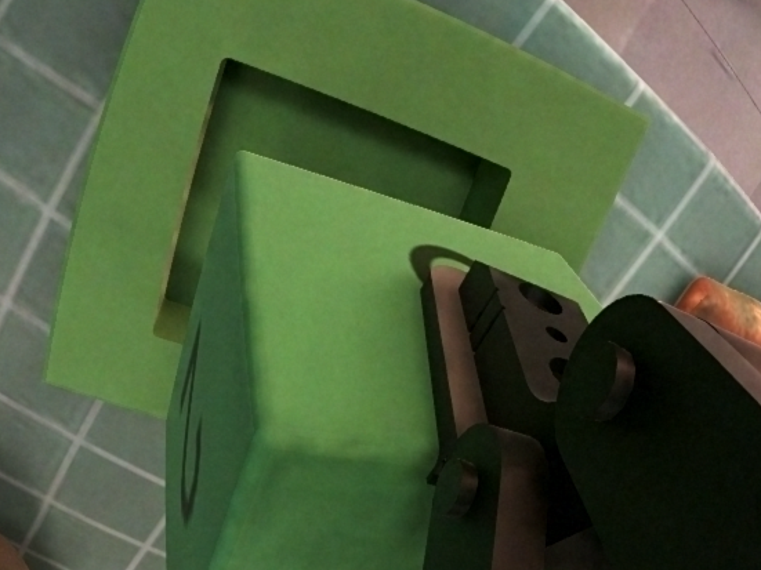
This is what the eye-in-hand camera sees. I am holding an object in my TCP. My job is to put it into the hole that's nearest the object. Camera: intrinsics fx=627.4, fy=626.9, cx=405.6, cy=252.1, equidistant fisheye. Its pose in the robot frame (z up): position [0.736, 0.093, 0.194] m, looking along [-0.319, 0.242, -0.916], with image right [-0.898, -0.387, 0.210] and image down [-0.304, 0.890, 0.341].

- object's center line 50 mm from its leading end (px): x=419, y=539
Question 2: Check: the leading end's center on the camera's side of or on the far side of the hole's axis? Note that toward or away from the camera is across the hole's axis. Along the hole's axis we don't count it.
far side
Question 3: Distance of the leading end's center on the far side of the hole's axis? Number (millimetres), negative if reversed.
9.6
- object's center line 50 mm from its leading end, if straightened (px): x=405, y=497
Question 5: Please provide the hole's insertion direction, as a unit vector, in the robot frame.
[0.00, 0.00, -1.00]
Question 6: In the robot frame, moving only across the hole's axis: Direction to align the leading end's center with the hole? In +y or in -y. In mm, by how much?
-y, 7.4 mm
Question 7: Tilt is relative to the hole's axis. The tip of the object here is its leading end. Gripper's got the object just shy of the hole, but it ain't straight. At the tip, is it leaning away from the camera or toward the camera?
Toward
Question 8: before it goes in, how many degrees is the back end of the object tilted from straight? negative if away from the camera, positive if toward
-13°
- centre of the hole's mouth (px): x=327, y=252
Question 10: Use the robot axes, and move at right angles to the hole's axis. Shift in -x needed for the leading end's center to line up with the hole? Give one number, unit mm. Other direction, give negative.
-6.2
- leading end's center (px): x=355, y=339
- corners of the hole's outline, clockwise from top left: x=225, y=56, x=523, y=173, x=413, y=406, x=138, y=331
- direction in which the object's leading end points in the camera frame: [-0.26, -0.53, 0.81]
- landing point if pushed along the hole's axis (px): x=339, y=285
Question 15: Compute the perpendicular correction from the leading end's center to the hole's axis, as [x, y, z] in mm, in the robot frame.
[6.2, -7.4, 0.0]
